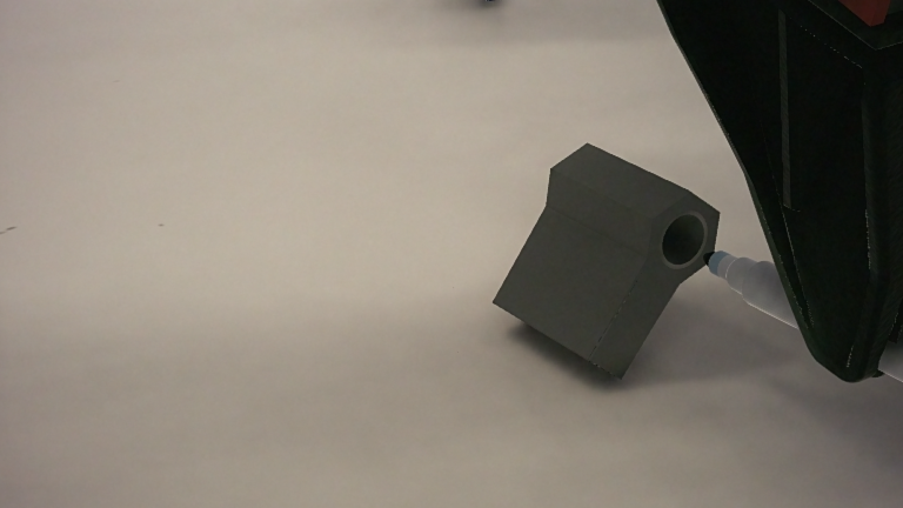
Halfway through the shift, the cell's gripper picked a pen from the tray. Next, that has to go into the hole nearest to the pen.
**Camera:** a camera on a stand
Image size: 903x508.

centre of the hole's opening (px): [683, 239]
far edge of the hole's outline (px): [700, 248]
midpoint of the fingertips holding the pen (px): [833, 318]
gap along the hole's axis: 5.4 mm
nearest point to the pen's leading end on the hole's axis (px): [700, 248]
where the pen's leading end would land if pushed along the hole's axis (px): [688, 247]
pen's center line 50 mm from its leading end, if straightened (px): [881, 344]

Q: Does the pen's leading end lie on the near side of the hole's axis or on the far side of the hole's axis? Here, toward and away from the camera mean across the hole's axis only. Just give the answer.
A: far side

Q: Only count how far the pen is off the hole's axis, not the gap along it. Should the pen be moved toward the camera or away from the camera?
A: toward the camera
